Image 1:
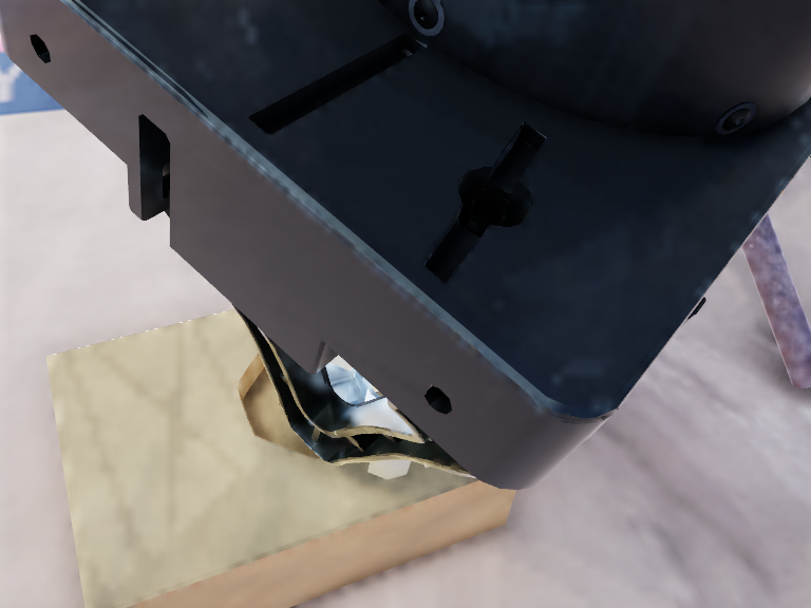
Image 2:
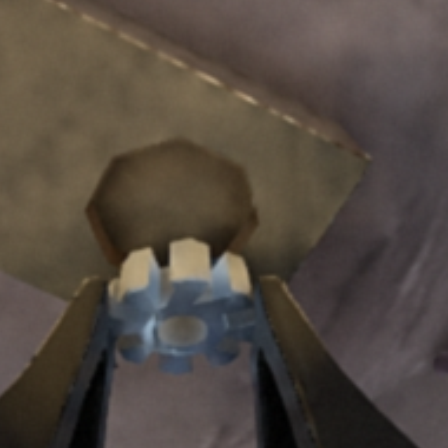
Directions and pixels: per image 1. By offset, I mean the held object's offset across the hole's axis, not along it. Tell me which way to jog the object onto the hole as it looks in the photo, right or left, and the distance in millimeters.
Left, 14 millimeters

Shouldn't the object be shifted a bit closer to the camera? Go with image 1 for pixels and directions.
No

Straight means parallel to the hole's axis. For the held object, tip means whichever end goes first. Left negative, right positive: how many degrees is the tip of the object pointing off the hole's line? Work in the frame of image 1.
-5°

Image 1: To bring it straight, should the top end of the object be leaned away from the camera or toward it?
Lean it 4 degrees away from the camera.

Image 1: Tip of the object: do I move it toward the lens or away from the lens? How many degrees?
Toward the lens, 4°

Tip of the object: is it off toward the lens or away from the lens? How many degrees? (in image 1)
Away from the lens, 4°
